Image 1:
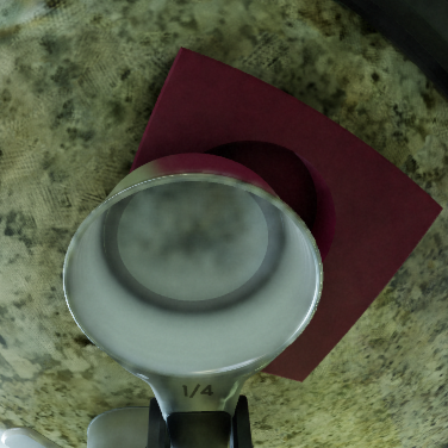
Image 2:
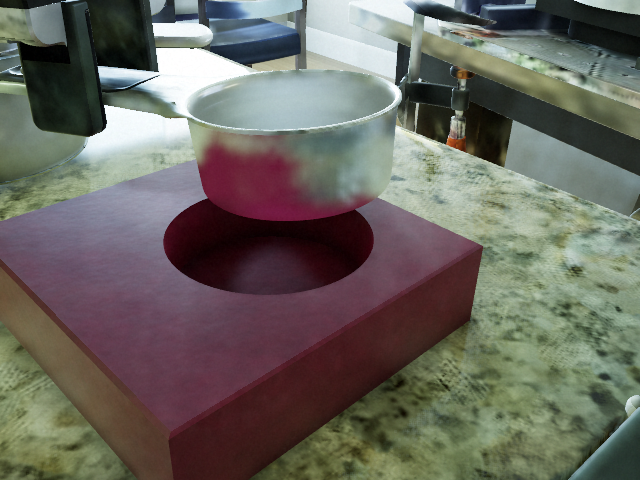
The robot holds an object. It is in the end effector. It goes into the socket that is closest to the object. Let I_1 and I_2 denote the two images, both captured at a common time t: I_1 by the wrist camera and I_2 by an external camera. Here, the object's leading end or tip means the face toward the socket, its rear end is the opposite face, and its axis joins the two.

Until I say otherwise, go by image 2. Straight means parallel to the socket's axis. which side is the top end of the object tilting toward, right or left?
left
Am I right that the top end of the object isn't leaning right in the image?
Yes
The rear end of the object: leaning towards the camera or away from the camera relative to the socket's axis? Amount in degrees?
away, 3°
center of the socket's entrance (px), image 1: (249, 232)
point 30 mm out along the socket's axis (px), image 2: (268, 131)
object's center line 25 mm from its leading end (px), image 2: (291, 98)
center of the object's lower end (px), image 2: (297, 182)
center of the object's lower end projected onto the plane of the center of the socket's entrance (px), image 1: (192, 231)
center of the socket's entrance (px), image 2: (269, 233)
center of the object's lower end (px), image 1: (192, 242)
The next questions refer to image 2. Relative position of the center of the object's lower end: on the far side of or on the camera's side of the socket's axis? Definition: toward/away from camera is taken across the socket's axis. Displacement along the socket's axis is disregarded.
far side
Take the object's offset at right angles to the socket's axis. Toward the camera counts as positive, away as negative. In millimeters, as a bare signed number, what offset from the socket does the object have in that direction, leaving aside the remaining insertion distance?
-15.7
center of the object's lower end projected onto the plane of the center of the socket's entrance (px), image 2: (297, 207)
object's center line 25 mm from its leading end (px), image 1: (193, 300)
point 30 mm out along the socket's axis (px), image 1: (269, 285)
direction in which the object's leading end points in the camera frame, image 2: [0.04, 0.88, 0.47]
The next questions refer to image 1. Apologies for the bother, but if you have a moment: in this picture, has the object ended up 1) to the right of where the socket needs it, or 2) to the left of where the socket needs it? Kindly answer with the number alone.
2
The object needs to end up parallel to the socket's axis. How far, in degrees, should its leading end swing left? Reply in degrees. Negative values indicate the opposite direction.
2
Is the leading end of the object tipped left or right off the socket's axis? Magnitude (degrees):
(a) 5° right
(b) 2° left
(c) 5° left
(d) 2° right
d
